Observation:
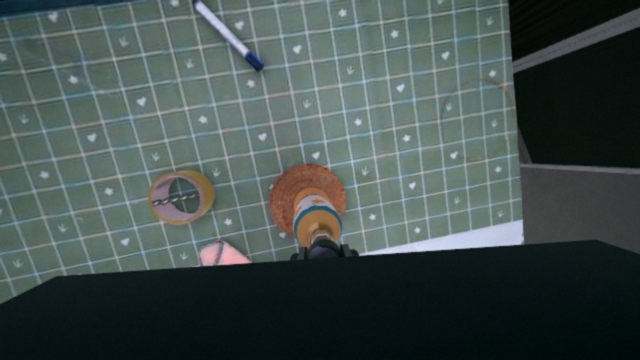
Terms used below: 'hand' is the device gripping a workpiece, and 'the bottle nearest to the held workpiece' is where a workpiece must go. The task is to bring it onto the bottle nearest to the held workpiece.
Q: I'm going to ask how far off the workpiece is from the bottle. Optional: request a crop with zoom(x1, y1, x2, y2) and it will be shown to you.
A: zoom(280, 200, 380, 300)
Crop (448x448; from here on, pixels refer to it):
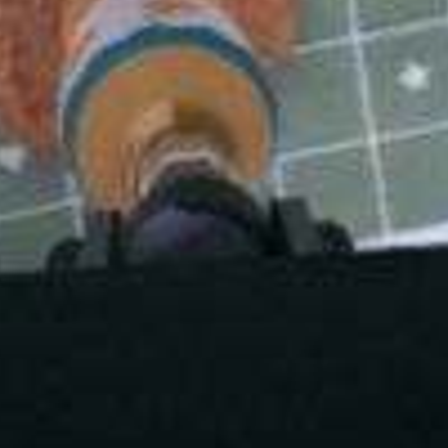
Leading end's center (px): (197, 240)
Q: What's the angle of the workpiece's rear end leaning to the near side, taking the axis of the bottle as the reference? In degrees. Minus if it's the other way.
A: 0
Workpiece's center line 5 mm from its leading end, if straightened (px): (200, 251)
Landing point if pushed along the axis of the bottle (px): (180, 175)
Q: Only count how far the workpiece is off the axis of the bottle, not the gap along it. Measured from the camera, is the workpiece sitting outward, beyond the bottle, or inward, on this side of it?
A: Inward
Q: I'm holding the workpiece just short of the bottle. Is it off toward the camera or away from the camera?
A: It's off toward the camera.
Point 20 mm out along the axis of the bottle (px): (200, 237)
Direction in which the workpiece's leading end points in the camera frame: [-0.03, -0.14, 0.99]
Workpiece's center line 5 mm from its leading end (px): (198, 252)
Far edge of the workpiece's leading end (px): (214, 305)
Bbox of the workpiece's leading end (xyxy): [124, 170, 269, 307]
